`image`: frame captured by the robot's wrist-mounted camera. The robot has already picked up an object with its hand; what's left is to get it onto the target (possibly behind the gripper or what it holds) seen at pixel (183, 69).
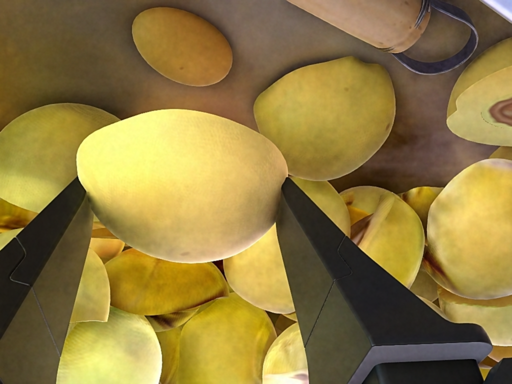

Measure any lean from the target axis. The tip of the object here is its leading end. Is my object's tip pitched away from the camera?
No.
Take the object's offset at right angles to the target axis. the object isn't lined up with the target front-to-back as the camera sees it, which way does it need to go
forward, toward the camera
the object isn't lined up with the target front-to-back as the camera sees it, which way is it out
back, away from the camera
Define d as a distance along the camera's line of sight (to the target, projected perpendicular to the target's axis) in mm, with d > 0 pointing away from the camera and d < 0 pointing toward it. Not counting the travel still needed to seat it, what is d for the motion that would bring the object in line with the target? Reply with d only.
-4.3
